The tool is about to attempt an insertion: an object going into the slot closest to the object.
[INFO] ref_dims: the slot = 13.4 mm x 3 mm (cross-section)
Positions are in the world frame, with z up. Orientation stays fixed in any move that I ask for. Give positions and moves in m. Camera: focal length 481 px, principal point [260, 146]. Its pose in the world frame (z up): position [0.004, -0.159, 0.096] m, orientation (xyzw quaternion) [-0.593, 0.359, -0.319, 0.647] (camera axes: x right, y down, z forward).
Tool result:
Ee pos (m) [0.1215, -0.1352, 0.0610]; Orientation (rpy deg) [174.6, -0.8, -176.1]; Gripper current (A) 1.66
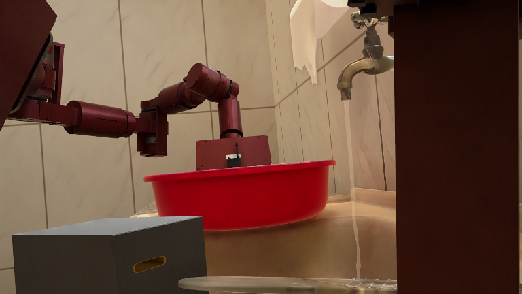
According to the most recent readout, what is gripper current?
1.66 A

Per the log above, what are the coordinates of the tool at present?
[0.1215, -0.1352, 0.0610]

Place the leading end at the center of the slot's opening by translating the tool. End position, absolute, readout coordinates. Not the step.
[0.1243, -0.1198, 0.0655]
